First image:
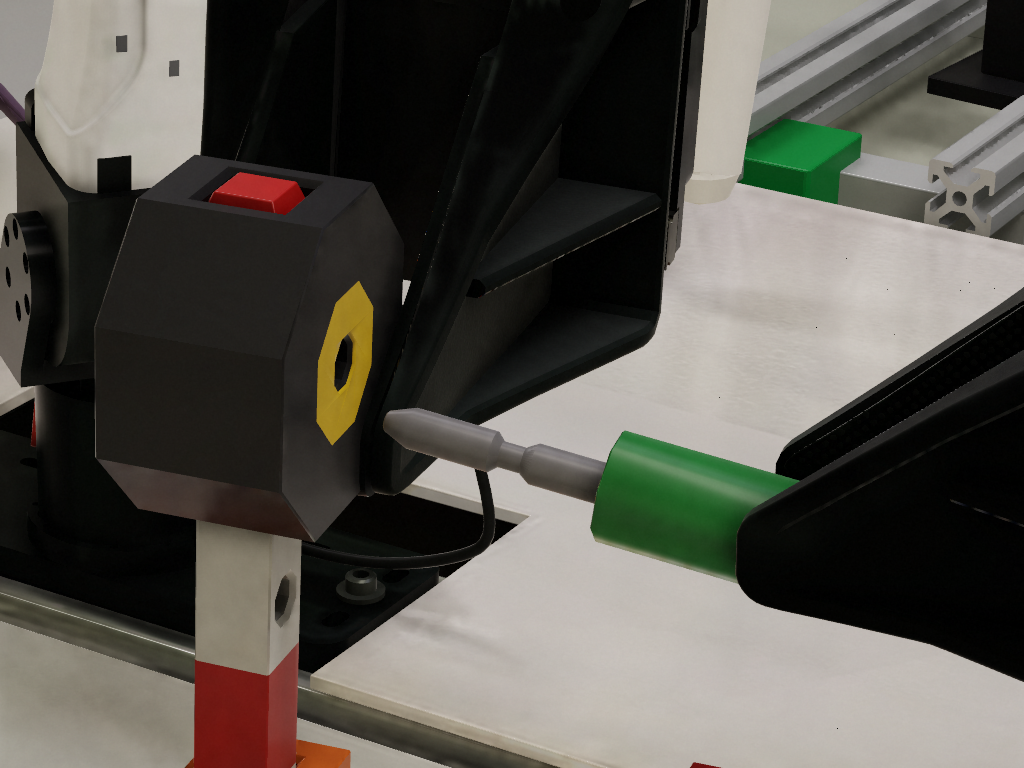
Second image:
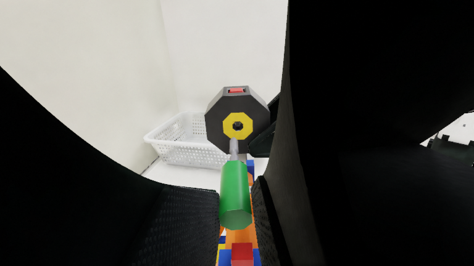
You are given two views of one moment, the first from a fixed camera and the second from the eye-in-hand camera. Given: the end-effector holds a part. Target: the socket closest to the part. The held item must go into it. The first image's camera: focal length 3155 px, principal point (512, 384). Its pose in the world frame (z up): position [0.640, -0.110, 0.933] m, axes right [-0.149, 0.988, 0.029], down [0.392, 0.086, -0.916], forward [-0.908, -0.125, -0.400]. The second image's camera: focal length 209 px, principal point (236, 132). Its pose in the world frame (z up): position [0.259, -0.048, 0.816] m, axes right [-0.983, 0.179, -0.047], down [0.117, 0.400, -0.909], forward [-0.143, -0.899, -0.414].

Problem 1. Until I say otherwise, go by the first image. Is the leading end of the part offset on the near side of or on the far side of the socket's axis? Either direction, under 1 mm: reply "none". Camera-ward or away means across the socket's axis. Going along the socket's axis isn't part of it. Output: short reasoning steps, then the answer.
The first image: leading end at (385, 420), socket at (344, 363)
The second image: leading end at (233, 138), socket at (237, 126)
Let g be the gap along the axis, d the offset away from the first image's camera, and s the offset downward in the first image
s ≈ 7.0 mm
In the first image it looks 7.1 mm out along the axis: 0.95 g + 0.31 d = 7.1
In the second image it looks -3.6 mm across the axis (right is positive): 0.9 d - 0.44 s = -3.6
Solving: g = 7.7 mm, d = -0.6 mm
=> none
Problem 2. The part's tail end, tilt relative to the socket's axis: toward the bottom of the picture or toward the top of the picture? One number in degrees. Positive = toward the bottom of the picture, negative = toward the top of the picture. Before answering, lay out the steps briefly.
Leading end at (385, 420)
50 mm back along its center line: (722, 519)
If it were straight, that would be at (728, 481)
The difference has a component of 38.2 px toward the bottom of the picture
At about 7.26 px/mm, that's 38.2 / 7.26 = 5.3 mm
Its tail end leans asin(5.3 / 50) = 6° that way, so its leading end points toward the top of the picture
=> 6
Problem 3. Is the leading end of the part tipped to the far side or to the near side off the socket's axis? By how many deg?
3° to the near side
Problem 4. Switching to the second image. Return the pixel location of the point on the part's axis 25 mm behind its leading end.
(234, 160)
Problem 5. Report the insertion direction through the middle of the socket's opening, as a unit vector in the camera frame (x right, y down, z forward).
[-0.02, -0.43, 0.90]
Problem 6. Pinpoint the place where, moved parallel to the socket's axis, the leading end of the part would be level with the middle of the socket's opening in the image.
(233, 134)
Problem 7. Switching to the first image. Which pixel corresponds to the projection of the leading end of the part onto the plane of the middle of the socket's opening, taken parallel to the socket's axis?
(334, 411)
